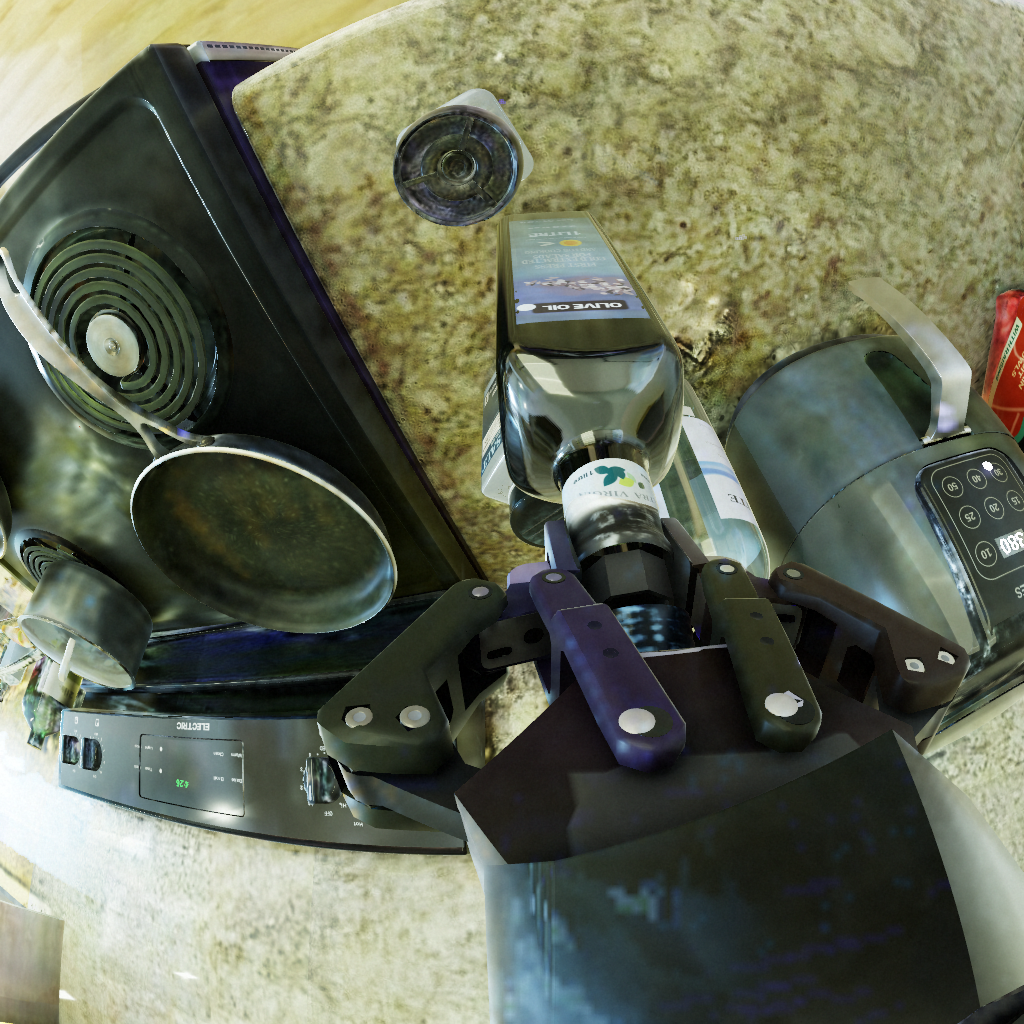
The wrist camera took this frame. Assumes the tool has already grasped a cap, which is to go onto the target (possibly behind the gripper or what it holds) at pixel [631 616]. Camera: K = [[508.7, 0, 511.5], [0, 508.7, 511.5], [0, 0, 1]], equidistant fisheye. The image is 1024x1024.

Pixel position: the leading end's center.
(633, 626)

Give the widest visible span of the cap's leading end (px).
115

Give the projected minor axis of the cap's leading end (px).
38

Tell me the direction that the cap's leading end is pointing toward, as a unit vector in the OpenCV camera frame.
[-0.02, -0.84, 0.55]

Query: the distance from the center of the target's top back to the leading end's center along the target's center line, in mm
5

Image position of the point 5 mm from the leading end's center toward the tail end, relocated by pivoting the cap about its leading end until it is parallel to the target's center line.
(635, 642)

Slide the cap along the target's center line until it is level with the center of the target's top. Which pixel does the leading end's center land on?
(630, 610)

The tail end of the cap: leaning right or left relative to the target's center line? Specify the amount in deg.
2.9 degrees left

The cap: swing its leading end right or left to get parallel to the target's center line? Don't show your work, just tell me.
Left

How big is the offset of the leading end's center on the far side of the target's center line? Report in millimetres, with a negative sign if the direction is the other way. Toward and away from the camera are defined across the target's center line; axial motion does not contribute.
-3

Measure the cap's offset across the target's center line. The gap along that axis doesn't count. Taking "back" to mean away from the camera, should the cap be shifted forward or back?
back

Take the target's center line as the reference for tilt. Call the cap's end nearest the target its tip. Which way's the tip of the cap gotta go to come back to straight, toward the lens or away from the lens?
Away

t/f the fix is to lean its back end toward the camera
true
